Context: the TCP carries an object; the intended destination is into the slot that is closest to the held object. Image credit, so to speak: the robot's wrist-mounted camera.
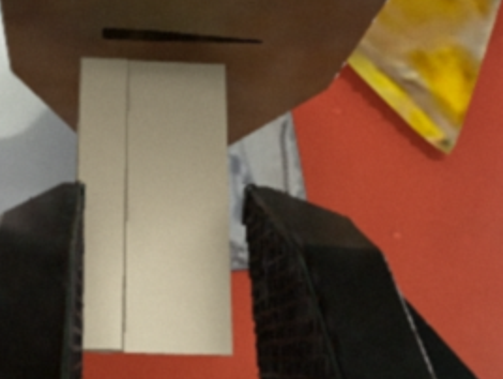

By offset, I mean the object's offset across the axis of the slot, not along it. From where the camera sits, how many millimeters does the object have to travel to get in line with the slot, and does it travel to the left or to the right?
3.9 mm, to the right
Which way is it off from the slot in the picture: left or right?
Left
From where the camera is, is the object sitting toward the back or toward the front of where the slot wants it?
back
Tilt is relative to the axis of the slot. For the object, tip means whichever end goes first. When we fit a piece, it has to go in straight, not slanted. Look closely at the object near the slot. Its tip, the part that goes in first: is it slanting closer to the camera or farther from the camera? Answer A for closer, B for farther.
B
